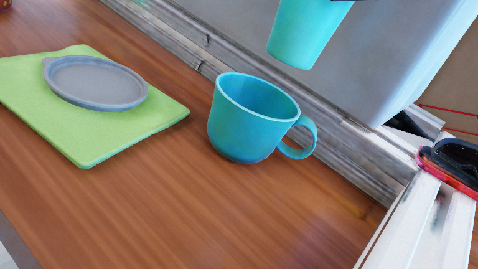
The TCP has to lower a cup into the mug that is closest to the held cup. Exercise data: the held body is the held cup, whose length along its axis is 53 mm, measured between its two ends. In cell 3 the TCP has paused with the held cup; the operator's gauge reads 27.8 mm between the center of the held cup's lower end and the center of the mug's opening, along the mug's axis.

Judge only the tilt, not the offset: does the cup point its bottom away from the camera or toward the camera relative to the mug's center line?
Toward

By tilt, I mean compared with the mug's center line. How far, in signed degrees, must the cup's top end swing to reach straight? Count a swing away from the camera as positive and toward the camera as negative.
-3°

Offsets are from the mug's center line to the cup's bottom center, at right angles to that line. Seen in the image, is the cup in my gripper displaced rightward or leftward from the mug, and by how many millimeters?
Rightward, 7 mm

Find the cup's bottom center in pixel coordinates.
(287, 59)

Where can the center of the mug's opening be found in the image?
(259, 94)

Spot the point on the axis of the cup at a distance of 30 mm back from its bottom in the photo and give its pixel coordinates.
(310, 11)

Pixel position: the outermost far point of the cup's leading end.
(289, 54)

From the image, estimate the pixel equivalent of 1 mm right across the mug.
1.6

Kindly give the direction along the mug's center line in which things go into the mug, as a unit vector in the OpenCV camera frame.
[-0.36, 0.80, 0.49]

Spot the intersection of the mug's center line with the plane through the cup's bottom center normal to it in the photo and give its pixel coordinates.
(276, 54)

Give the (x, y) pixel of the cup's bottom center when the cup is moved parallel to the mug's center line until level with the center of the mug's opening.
(269, 98)
